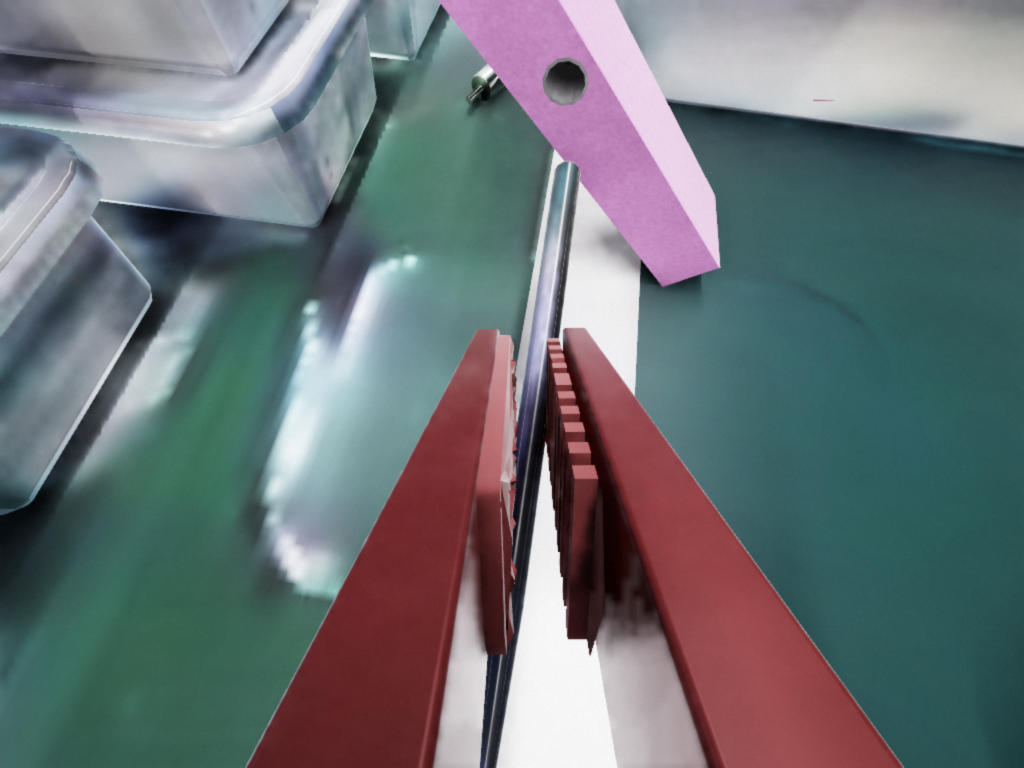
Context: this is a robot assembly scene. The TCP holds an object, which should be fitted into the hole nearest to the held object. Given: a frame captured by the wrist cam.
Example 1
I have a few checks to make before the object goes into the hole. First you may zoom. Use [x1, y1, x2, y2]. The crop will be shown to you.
[450, 50, 720, 320]
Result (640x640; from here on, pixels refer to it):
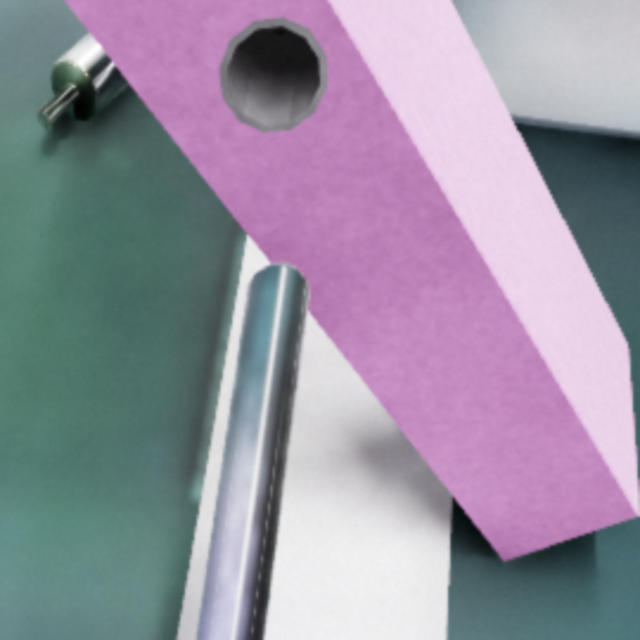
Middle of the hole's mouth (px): (273, 77)
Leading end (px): (280, 278)
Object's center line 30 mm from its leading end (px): (238, 579)
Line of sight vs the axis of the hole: 30.2 degrees
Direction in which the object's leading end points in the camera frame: [0.15, -0.96, 0.22]
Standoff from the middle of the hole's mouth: 23.4 mm
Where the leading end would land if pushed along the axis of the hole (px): (301, 118)
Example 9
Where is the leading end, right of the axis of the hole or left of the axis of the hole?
Right
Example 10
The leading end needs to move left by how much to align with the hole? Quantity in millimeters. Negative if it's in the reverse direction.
3.3
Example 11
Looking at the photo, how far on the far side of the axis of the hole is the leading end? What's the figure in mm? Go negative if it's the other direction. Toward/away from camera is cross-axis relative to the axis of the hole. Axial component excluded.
3.5
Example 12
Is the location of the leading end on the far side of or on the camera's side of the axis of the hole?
Far side
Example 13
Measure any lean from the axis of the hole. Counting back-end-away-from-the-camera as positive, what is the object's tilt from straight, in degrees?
11.9 degrees
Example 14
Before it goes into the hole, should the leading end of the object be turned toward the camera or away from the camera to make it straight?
away
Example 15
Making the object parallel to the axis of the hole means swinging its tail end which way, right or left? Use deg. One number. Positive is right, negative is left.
0.1
